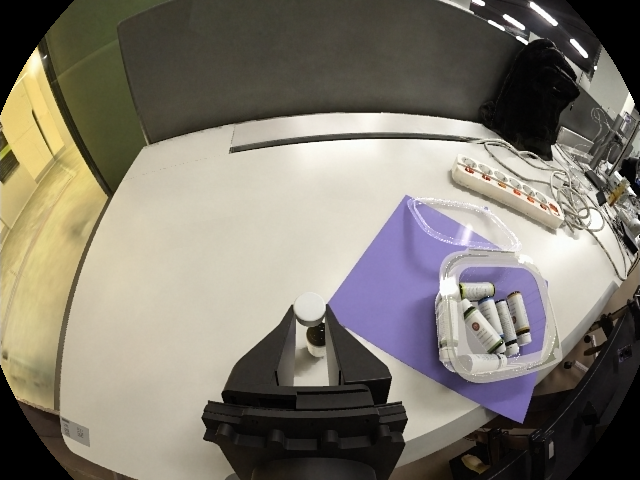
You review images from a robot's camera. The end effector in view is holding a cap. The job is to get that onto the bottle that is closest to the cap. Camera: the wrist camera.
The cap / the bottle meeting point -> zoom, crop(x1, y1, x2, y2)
crop(270, 270, 370, 370)
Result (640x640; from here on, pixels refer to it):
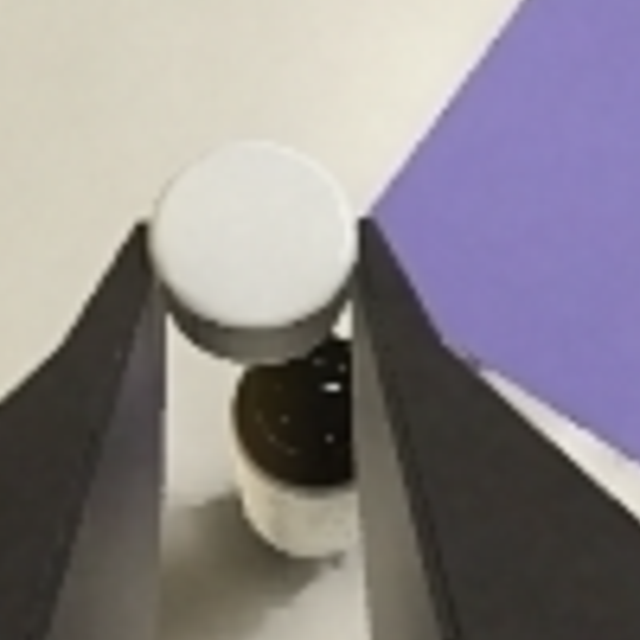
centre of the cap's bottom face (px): (255, 275)
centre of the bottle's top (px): (316, 391)
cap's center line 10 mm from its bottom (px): (253, 243)
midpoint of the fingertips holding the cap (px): (266, 268)
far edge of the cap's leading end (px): (255, 186)
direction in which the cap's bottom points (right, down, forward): [-0.01, 0.60, 0.80]
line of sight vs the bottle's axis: 15.4°
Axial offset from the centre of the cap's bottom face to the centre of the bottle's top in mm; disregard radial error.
Unclear at this size: probably 33 to 55 mm. A closer look would settle it.
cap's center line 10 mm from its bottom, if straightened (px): (253, 243)
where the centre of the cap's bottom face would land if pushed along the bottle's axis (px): (262, 376)
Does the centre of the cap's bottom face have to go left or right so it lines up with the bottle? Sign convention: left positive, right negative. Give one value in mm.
-7
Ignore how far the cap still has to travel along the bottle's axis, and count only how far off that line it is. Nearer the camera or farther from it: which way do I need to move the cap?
Nearer the camera.
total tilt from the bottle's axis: 0.5°
